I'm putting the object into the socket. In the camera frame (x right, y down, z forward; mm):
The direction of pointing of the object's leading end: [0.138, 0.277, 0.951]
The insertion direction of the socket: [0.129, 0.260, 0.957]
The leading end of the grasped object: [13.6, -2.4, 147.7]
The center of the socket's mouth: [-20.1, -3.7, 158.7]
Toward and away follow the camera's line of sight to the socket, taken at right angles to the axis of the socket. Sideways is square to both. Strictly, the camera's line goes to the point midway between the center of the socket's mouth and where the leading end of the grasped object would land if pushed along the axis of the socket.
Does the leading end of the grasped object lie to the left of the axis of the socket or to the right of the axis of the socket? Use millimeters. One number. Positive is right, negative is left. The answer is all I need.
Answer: 29.0

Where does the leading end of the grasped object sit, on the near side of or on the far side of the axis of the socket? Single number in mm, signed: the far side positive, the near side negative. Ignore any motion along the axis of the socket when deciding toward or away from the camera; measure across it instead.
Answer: -19.6

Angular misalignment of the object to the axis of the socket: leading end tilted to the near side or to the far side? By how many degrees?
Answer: 1.2° to the near side
